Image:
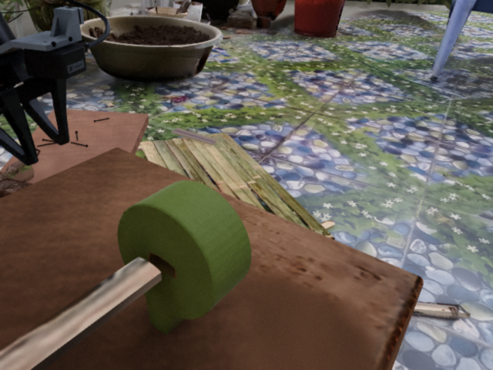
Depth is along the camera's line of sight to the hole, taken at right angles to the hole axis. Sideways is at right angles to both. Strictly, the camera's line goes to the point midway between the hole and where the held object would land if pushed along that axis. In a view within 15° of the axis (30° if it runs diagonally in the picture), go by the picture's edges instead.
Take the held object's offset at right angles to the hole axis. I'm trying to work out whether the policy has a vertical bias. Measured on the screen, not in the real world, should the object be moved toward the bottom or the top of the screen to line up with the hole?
Bottom
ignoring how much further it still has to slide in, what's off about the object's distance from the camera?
it's too far
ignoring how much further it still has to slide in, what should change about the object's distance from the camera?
make it closer
